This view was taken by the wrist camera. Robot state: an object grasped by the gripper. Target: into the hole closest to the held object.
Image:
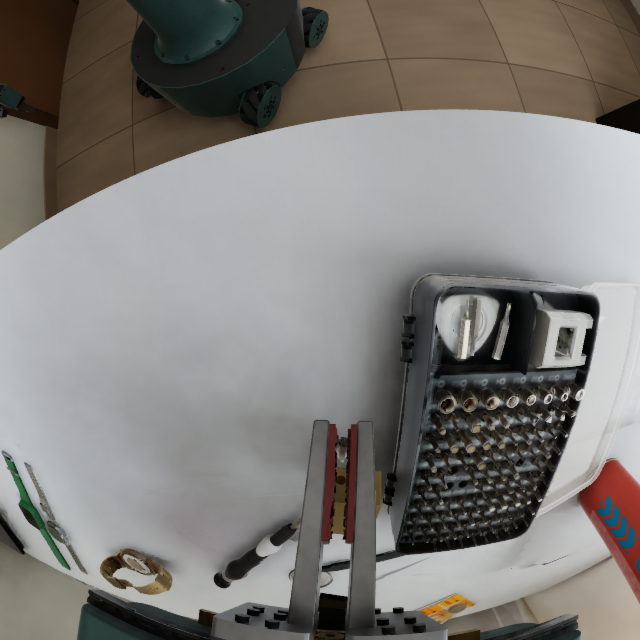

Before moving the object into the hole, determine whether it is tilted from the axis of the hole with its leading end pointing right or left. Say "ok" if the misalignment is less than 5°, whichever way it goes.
ok
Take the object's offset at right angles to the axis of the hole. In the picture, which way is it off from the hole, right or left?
left
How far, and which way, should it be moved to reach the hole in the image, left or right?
0.7 mm right
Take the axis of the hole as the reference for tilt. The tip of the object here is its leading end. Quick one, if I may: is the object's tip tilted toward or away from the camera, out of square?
Away
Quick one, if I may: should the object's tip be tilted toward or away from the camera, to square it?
Toward
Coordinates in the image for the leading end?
[341, 461]
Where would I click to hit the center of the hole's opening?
[340, 480]
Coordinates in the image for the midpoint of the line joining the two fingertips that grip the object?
[343, 432]
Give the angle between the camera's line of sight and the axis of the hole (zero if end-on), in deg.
33
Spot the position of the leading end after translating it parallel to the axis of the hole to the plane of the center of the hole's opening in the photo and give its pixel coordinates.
[339, 479]
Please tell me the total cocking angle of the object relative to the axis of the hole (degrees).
20
